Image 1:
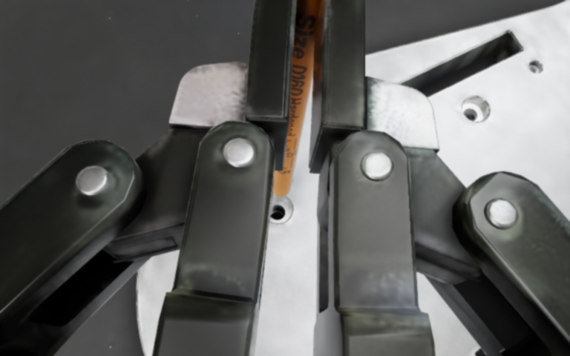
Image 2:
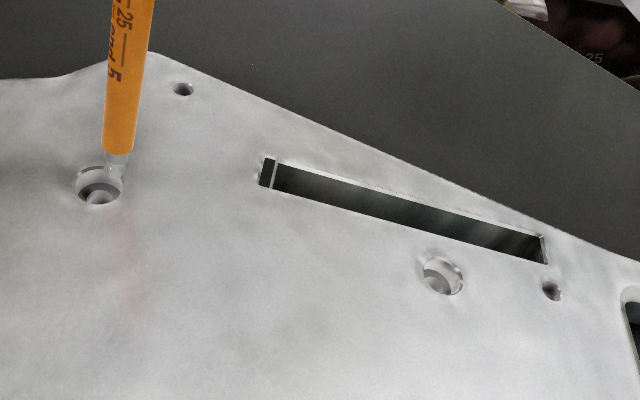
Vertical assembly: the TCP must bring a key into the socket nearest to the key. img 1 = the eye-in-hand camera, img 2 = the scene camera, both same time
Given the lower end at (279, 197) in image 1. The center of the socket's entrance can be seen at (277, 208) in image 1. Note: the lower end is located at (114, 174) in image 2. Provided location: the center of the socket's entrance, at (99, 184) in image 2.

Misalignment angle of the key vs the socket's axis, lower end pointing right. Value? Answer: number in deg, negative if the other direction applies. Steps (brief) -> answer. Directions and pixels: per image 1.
Lower end at (279, 197)
50 mm back along its center line: (287, 144)
If it were straight, that would be at (283, 157)
The difference has a component of 3.1 px right
At about 3.12 px/mm, that's 3.1 / 3.12 = 1.0 mm
Its upper end leans asin(1.0 / 50) = 1° that way, so its lower end points left
Answer: -1
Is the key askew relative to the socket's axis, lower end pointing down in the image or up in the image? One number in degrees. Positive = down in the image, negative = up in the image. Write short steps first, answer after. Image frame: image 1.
Lower end at (279, 197)
50 mm back along its center line: (287, 144)
If it were straight, that would be at (283, 157)
The difference has a component of 13.1 px up in the image
At about 2.93 px/mm, that's 13.1 / 2.93 = 4.5 mm
Its upper end leans asin(4.5 / 50) = 5° that way, so its lower end points down in the image
Answer: +5
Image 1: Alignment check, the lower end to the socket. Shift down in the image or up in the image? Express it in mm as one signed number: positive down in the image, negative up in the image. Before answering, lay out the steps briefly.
Lower end at (279, 197), socket at (277, 208)
Gap along the axis ≈ 1.4 mm
Pushed straight in, it lands at (279, 198)
Its miss has a component of 10.5 px up in the image
Scale that way ≈ 2.34 px/mm
Offset = 10.5 / 2.34 = 4.5 mm
Answer: +4.5
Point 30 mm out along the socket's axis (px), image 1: (280, 189)
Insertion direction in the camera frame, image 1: [-0.04, 0.29, 0.96]
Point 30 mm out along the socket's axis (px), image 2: (94, 102)
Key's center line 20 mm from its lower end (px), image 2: (120, 119)
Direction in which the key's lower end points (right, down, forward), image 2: [-0.35, 0.63, 0.70]
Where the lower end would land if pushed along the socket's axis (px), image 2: (114, 177)
